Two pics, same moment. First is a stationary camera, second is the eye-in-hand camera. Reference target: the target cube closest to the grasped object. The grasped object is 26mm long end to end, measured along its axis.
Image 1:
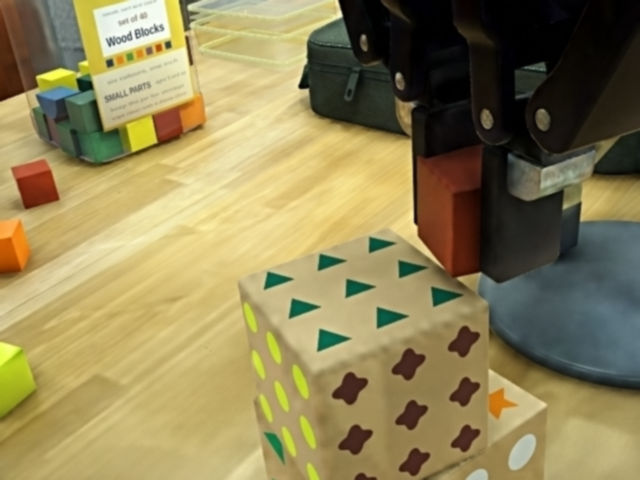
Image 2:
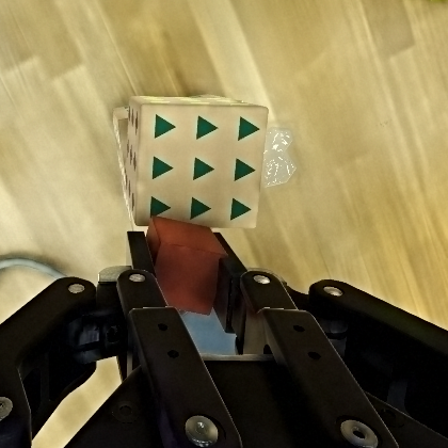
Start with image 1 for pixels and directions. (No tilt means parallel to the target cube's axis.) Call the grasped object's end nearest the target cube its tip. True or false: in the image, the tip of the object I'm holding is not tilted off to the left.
False

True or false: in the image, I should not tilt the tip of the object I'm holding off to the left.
True

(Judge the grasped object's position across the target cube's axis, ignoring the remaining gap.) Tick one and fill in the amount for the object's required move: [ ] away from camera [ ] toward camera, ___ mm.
Toward camera, 7.3 mm

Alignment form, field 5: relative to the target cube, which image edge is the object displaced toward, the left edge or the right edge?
Right edge

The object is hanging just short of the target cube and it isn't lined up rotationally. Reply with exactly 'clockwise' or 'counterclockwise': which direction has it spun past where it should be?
clockwise

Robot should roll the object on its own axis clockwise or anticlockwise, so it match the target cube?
anticlockwise

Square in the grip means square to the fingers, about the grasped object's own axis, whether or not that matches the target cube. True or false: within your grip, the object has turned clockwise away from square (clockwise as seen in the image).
True

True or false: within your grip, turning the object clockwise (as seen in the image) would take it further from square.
True
